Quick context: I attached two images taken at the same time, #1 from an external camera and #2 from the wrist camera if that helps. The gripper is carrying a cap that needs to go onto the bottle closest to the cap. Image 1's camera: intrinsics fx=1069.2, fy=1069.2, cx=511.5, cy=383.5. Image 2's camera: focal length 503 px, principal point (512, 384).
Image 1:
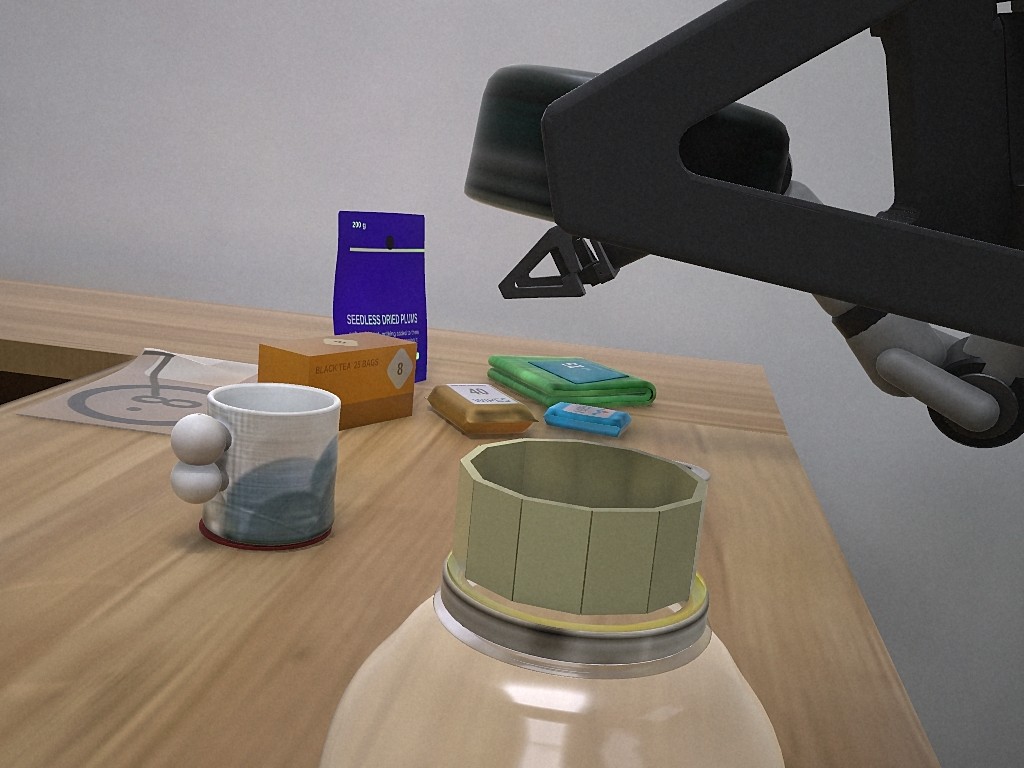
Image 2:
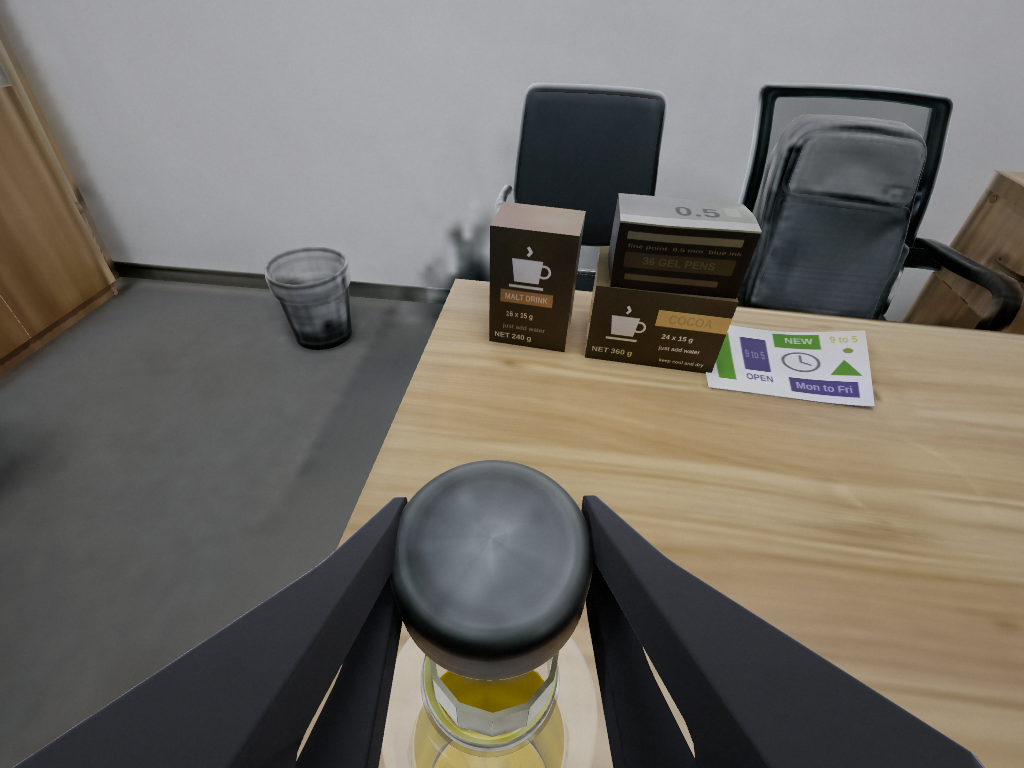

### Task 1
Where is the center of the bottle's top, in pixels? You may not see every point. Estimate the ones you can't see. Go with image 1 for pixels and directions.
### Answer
(584, 471)
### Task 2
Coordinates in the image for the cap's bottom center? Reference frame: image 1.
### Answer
(612, 224)
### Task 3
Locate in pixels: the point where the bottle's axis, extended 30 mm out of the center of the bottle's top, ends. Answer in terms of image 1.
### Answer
(607, 264)
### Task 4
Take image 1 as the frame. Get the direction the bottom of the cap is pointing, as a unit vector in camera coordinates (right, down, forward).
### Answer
[-0.19, 0.96, 0.22]
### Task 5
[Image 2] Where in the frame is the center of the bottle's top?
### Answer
(494, 642)
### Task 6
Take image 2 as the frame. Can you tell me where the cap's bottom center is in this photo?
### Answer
(492, 575)
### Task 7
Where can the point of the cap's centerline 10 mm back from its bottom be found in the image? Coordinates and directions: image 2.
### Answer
(491, 556)
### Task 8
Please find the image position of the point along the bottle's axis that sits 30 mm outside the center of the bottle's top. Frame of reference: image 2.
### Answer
(495, 587)
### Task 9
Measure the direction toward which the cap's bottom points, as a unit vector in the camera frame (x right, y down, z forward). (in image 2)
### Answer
[-0.02, 0.69, 0.73]
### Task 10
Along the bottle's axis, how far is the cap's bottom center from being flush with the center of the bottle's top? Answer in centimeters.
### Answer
3.6 cm
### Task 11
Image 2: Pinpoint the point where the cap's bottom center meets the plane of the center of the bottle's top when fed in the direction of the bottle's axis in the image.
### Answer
(490, 642)
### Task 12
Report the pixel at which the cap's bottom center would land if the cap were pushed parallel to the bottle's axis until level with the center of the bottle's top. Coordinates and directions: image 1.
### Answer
(585, 473)
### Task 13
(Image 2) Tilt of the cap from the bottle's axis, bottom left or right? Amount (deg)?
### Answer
1 degree right
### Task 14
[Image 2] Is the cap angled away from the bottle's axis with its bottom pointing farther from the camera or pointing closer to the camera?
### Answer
farther
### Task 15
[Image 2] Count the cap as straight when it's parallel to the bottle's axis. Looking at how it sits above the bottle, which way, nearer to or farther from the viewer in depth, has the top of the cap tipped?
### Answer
Toward the viewer
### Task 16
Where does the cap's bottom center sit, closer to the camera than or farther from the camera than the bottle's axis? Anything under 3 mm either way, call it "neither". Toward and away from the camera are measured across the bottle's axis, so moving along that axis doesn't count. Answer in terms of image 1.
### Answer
neither
